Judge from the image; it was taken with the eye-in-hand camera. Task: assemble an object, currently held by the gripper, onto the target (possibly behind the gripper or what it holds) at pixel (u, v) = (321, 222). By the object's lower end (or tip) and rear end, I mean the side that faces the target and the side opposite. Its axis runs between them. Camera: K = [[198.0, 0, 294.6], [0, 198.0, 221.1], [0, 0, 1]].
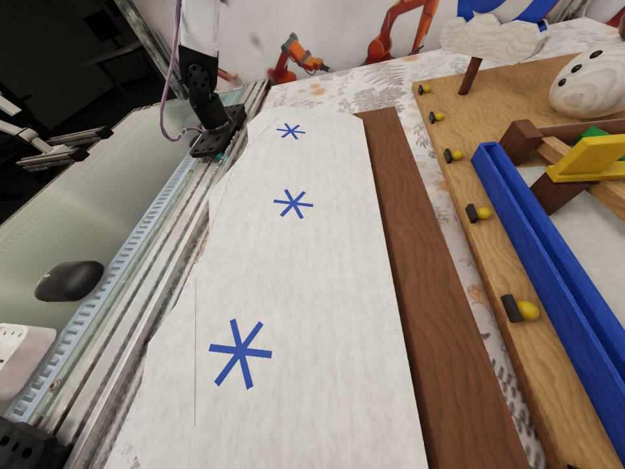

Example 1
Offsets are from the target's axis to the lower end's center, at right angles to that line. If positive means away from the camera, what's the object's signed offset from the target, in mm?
+4 mm
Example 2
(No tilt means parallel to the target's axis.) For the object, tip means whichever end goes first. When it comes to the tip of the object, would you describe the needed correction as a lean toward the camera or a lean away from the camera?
Toward
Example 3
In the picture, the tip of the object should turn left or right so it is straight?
right
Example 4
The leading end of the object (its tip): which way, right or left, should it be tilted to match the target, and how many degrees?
Right, 17°
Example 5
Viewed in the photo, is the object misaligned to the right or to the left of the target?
Left
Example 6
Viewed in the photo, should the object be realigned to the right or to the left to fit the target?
Right
